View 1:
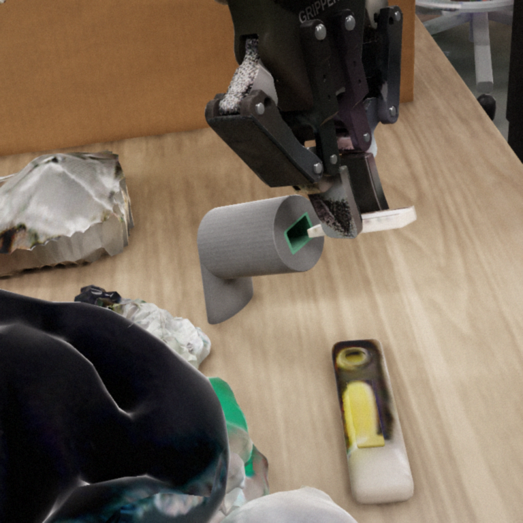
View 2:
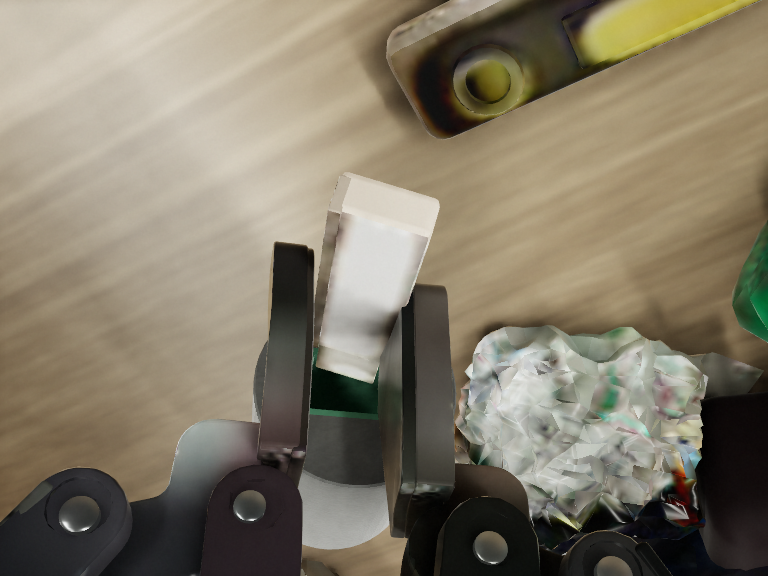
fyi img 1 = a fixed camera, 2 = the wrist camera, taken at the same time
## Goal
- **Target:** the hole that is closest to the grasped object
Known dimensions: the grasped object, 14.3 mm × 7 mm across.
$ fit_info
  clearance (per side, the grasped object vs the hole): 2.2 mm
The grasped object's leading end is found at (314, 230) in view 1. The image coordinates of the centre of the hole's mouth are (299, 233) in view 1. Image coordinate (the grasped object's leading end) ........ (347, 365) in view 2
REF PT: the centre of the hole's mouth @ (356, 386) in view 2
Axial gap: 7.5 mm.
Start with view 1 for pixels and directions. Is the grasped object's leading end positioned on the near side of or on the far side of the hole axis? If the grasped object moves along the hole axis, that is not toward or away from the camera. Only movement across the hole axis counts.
far side
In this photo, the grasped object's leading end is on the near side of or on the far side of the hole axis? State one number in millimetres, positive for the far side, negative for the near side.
2.9
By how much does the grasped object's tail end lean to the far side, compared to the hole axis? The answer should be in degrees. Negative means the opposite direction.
0
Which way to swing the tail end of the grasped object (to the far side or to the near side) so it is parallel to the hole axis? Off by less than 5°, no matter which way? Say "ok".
ok
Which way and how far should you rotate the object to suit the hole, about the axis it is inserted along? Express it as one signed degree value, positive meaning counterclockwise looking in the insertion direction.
+11°
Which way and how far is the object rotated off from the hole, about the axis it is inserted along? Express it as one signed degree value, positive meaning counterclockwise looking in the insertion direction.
-11°
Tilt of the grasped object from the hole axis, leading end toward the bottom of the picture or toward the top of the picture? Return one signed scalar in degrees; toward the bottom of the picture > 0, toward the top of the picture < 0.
1
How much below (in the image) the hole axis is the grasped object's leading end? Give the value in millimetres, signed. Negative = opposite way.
-0.2
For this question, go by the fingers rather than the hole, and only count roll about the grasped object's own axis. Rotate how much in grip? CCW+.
+13°
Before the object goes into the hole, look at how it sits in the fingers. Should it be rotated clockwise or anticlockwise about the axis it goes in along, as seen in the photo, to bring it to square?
It should be rotated anticlockwise.
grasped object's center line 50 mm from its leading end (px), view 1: (393, 219)
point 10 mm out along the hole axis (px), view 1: (314, 231)
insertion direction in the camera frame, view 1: [-0.72, 0.08, 0.69]
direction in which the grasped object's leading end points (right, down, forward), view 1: [-0.73, 0.09, 0.68]
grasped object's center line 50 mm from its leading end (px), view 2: (380, 233)
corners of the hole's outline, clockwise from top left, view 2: (312, 353), (405, 365), (401, 419), (306, 407)
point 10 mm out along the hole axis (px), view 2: (362, 366)
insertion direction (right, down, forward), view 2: [-0.14, 0.46, 0.88]
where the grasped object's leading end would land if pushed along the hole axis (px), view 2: (343, 380)
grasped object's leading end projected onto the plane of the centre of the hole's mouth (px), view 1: (303, 232)
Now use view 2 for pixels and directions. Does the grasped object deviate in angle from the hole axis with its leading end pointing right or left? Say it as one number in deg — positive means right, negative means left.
0
